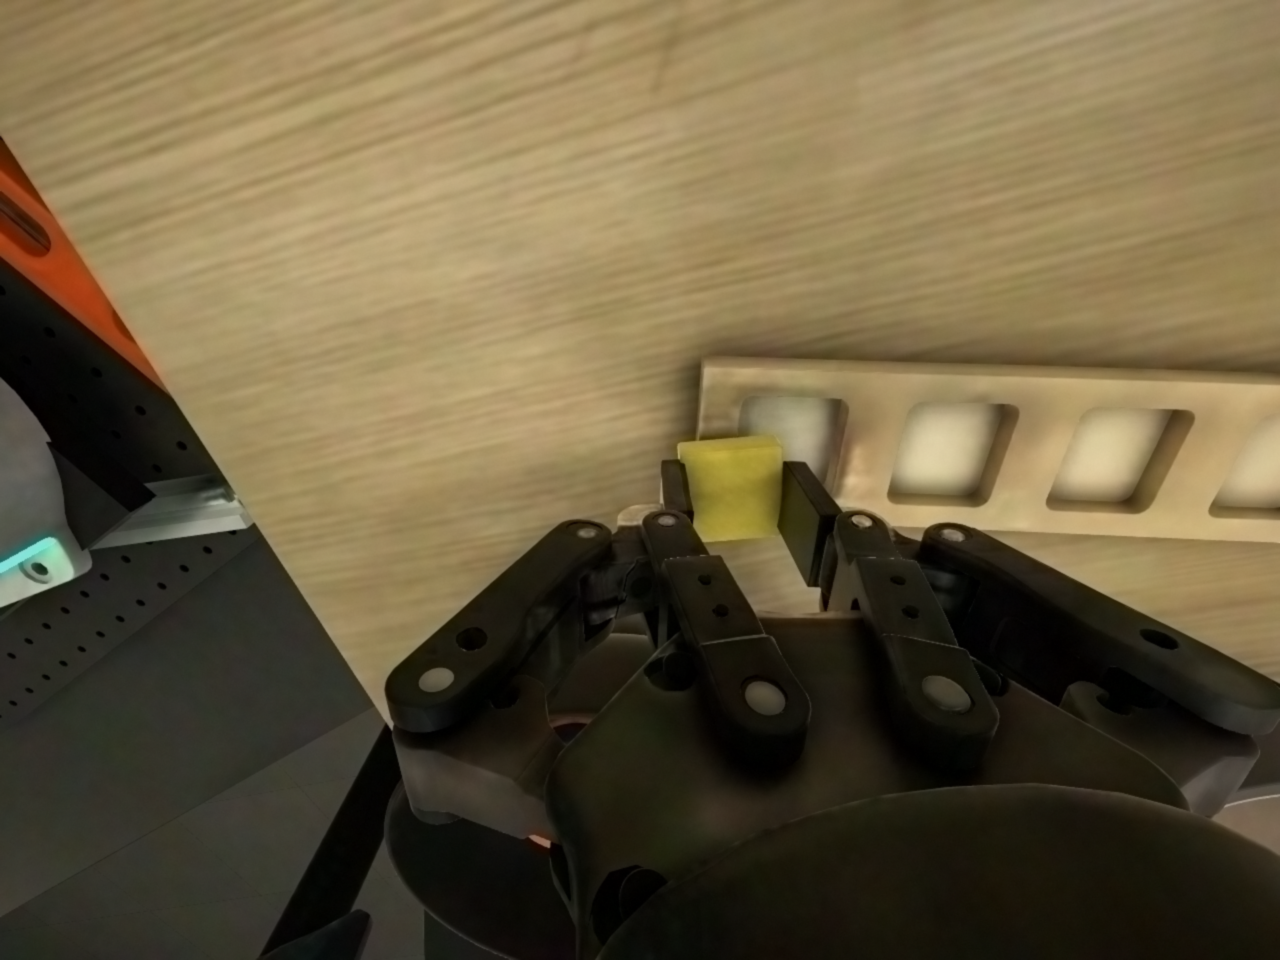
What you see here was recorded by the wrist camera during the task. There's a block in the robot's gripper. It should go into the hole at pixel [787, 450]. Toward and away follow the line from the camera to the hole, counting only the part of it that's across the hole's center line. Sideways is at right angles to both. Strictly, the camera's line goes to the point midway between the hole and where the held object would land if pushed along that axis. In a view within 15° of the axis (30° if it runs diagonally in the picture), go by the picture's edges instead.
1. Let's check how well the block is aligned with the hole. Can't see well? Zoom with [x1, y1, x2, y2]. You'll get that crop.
[470, 330, 890, 750]
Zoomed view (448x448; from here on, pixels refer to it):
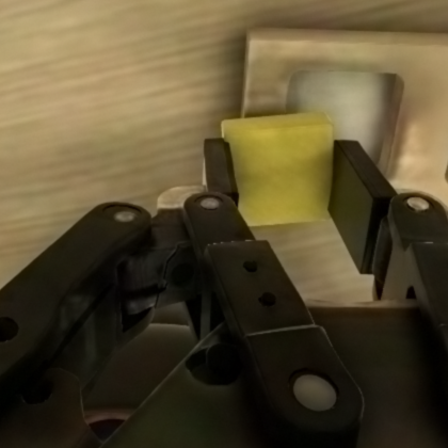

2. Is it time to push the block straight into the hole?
No. Swing the block's rear end 4° left, pivoting on its leading end. Roll it 6° clockwise, as seen from its rear end. Move the block 21.3 mm right and 1.1 mm to the near side. Then push it straight in.

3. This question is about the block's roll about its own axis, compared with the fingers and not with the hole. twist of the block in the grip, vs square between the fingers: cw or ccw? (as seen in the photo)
ccw

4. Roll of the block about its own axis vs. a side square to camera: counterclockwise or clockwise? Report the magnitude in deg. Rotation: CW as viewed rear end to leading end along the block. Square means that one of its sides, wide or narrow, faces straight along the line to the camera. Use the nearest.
clockwise, 16°

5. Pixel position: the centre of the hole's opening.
(339, 128)

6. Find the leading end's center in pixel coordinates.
(274, 162)

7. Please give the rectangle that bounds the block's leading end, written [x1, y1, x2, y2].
[220, 109, 325, 210]

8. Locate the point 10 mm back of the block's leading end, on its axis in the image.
(279, 177)

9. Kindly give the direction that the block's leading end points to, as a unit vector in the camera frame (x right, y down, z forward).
[-0.02, -0.44, 0.90]

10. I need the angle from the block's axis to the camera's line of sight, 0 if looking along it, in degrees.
28°

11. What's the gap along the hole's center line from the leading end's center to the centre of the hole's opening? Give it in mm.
6.6 mm

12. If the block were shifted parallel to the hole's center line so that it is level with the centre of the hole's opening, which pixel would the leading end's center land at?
(272, 152)
